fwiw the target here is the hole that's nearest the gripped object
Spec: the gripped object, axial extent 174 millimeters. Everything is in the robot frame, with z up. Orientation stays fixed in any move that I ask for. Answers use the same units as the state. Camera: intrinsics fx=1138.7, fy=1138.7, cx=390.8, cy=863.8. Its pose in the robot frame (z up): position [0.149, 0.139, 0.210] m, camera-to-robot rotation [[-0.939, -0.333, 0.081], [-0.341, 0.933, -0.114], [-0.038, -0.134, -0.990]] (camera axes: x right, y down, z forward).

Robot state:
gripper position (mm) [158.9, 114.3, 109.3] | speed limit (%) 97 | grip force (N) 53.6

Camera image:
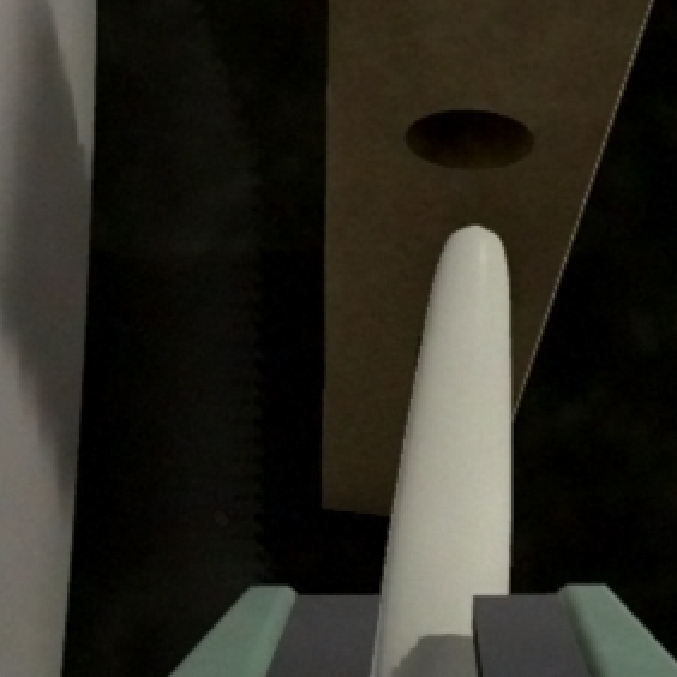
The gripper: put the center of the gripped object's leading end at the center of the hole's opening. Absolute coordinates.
[163.4, 103.5, 107.7]
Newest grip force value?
53.6 N
